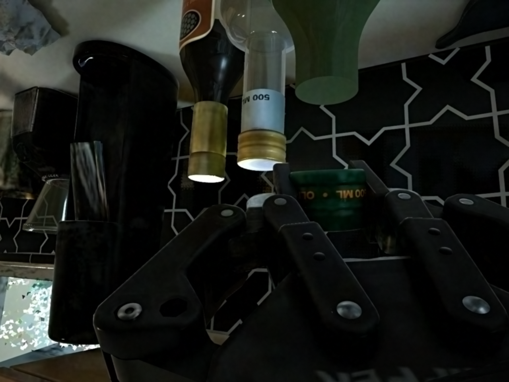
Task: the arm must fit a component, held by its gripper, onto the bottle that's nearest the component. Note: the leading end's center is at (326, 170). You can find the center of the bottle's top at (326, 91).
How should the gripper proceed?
Swing the component's back end 2 deg left and 13 deg closer to the camera, pivoting on its leading end. Move the component 7.7 mm closer to the camera. Then push it straight on.

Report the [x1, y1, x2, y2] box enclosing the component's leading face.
[288, 168, 365, 172]

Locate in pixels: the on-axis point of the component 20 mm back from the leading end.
(328, 219)

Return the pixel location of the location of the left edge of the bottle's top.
(294, 93)

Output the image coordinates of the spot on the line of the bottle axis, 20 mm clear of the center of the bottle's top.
(326, 138)

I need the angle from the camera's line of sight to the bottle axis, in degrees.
64 deg

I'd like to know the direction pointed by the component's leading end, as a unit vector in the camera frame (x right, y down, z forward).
[-0.04, -1.00, -0.02]

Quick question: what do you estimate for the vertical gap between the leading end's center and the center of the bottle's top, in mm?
31.2 mm

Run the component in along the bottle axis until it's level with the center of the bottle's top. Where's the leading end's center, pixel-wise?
(326, 100)

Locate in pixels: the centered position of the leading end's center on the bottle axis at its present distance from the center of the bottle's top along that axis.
(326, 165)

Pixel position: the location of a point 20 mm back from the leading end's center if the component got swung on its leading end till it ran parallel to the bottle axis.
(326, 219)
